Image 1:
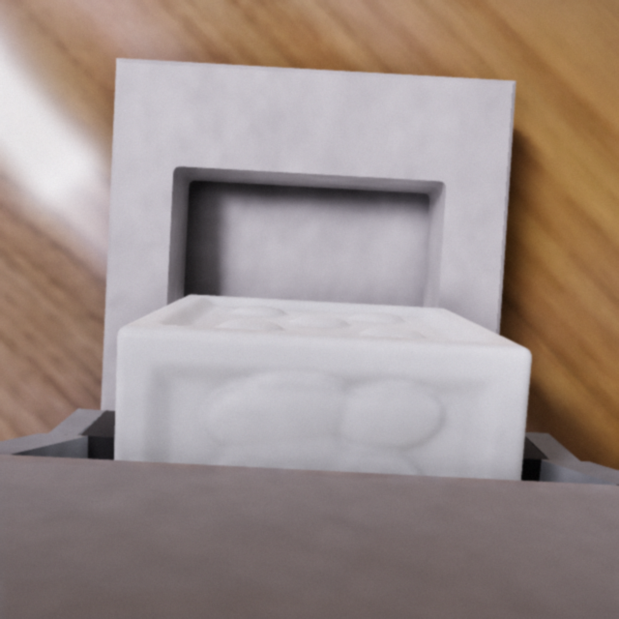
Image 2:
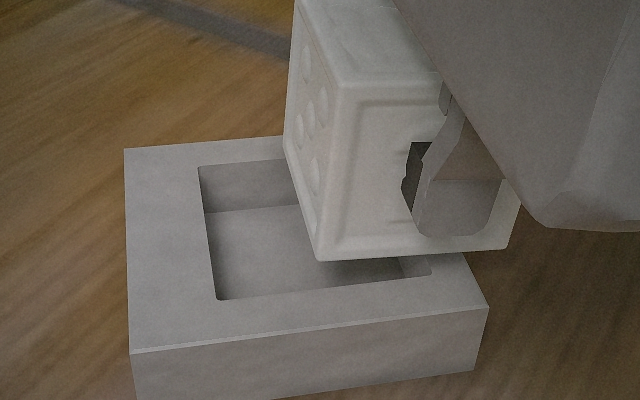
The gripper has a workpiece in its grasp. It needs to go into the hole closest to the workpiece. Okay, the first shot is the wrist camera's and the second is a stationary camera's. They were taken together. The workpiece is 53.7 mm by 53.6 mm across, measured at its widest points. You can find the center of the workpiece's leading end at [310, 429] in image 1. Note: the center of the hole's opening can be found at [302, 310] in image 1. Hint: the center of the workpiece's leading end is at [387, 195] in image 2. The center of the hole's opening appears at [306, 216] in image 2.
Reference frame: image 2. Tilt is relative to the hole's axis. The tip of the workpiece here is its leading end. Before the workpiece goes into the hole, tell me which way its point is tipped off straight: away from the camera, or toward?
Toward
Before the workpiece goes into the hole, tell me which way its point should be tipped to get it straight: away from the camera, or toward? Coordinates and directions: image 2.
Away
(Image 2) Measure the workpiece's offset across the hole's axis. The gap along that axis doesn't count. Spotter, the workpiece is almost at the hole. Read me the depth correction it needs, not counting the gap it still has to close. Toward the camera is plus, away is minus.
+9.7 mm
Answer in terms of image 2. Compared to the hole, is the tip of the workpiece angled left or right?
Left.
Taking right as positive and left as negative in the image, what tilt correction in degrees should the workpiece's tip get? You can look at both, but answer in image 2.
3°
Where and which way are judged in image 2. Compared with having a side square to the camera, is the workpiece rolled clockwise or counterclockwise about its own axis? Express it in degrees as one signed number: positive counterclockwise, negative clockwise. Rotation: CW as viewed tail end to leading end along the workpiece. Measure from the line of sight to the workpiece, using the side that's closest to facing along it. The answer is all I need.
22
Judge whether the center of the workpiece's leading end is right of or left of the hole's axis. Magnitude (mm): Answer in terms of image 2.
22.7 mm right
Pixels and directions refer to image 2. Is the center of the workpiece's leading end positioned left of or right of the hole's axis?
right
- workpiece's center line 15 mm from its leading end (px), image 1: [311, 450]
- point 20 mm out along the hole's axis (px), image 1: [301, 314]
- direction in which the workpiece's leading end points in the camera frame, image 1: [-0.01, -0.10, 0.99]
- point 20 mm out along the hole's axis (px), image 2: [308, 160]
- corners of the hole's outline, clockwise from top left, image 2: [197, 166], [377, 149], [433, 275], [216, 301]
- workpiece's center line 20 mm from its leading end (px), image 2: [398, 138]
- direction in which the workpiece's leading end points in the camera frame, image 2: [-0.10, 0.78, 0.61]
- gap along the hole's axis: 2.4 mm
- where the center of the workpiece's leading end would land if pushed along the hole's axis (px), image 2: [386, 201]
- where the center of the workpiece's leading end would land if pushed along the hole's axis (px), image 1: [310, 426]
